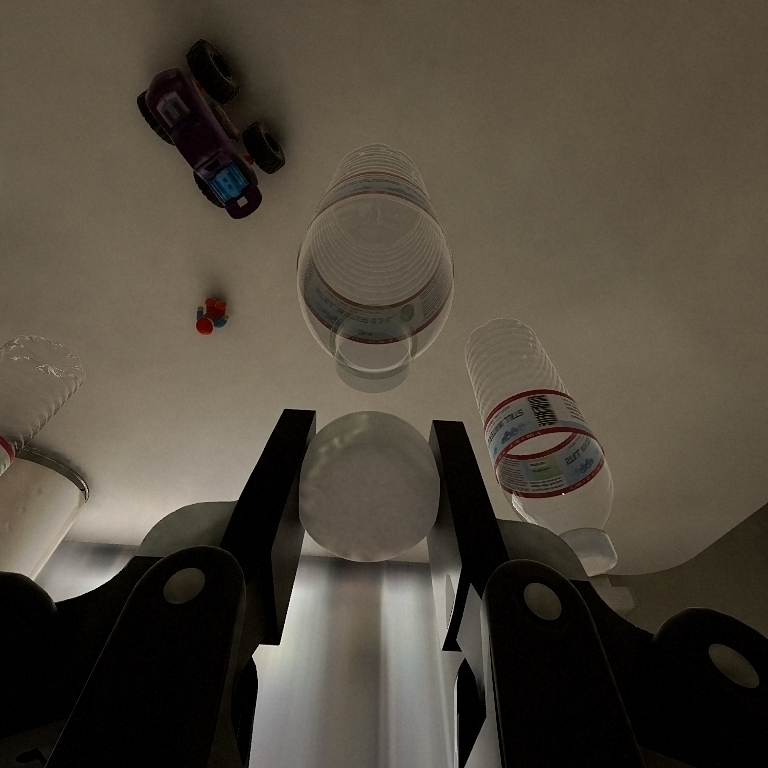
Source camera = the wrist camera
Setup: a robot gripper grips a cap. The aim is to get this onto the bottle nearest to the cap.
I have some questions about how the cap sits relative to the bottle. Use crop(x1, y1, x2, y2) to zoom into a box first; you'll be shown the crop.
crop(150, 300, 490, 640)
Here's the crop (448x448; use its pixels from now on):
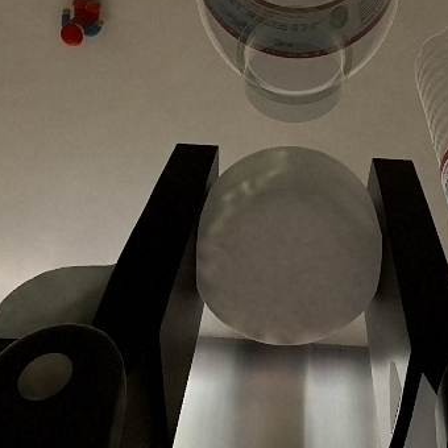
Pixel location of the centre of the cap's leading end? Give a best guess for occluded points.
x=288, y=228
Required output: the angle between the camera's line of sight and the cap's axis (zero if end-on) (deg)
27 degrees
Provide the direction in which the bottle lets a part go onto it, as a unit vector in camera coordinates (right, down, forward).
[0.01, -0.64, 0.77]
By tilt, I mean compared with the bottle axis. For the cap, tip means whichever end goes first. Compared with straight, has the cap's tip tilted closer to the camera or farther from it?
Farther from the camera.
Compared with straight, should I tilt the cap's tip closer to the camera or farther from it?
Closer to the camera.
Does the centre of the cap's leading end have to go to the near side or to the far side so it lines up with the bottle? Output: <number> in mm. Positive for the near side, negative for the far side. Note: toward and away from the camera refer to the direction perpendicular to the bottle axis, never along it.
0.5
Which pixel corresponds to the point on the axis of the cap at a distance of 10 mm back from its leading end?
x=287, y=261
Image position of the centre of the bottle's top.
x=293, y=84
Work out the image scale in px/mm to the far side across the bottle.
3.6
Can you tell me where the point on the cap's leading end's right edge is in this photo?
x=375, y=231
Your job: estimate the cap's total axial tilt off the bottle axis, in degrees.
26 degrees
